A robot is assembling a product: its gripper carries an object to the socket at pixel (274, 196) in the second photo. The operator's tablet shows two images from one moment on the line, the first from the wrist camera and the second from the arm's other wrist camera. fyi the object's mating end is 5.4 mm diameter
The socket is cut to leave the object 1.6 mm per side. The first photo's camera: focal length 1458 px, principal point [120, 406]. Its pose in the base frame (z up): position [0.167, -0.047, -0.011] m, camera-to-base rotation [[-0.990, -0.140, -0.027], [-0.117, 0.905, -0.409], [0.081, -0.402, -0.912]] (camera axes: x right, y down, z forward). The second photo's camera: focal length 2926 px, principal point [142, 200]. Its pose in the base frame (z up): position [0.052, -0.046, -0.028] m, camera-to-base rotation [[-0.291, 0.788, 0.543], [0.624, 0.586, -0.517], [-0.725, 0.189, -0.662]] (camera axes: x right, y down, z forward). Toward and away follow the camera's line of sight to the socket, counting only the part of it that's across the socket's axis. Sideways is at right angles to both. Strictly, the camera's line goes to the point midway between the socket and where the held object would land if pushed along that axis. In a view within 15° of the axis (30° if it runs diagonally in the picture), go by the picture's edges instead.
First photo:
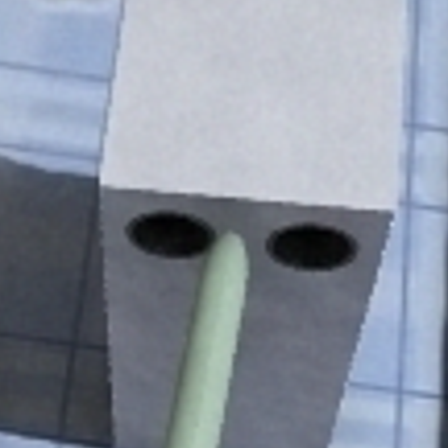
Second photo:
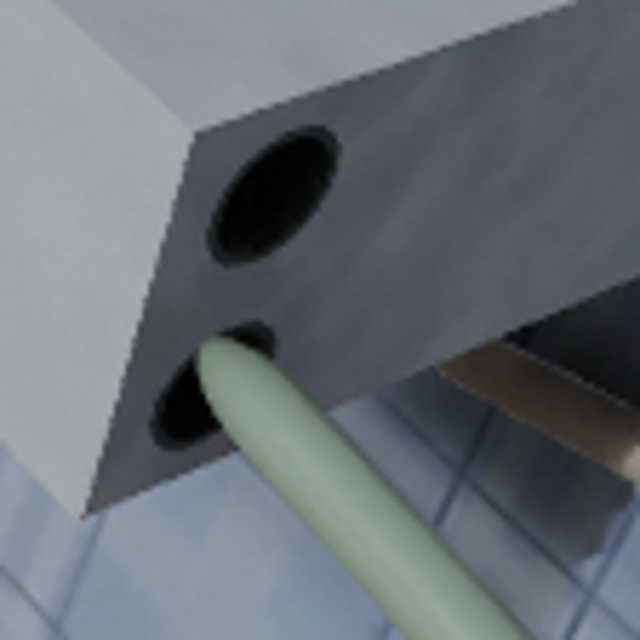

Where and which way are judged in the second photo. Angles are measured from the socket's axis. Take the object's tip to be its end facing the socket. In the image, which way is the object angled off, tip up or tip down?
Tip up

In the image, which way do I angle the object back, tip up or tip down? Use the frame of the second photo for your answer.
Tip down

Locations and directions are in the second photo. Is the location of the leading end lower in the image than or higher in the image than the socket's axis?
Lower

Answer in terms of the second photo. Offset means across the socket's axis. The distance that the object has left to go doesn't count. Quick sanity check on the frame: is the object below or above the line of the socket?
Below
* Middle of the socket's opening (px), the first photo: [311, 248]
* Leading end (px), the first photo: [231, 233]
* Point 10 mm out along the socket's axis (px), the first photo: [305, 327]
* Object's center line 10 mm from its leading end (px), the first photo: [215, 312]
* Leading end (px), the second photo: [204, 343]
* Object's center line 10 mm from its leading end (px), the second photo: [308, 458]
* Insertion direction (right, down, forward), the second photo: [-0.62, -0.59, 0.52]
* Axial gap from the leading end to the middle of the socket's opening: 1.5 mm
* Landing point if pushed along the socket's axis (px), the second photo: [189, 328]
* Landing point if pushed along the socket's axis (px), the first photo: [232, 221]

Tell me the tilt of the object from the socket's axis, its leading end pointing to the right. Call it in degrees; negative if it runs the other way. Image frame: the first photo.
+4.4

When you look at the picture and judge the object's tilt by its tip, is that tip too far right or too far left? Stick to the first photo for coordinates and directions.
The tip is too far right.
